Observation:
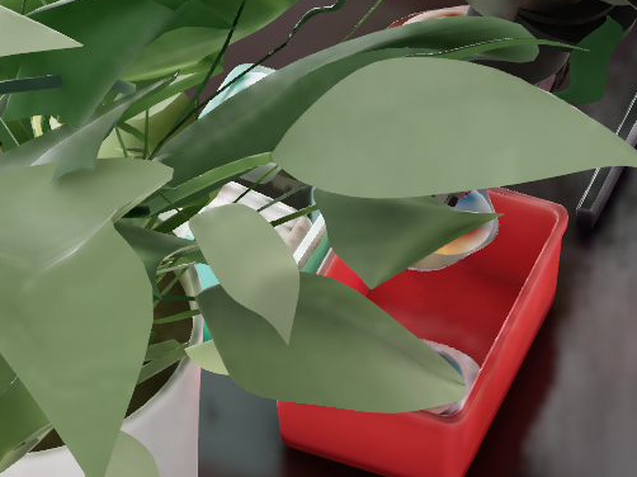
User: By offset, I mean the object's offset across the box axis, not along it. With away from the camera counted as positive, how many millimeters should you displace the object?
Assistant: -38.3 mm
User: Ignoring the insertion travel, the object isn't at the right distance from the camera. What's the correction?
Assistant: Bring it closer to the camera.
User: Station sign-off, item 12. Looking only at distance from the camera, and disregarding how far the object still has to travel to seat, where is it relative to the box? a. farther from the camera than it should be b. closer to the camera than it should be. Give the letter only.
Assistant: a
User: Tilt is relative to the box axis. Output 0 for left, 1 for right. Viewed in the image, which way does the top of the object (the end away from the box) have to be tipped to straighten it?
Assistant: 0
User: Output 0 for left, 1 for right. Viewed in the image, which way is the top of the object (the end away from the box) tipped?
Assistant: 1
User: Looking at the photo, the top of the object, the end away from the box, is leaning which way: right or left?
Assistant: right
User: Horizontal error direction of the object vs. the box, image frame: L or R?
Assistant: R
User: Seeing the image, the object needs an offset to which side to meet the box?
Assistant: The left
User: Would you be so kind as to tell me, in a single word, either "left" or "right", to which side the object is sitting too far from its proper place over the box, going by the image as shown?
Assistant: right
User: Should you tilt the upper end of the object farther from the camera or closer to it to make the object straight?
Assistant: farther
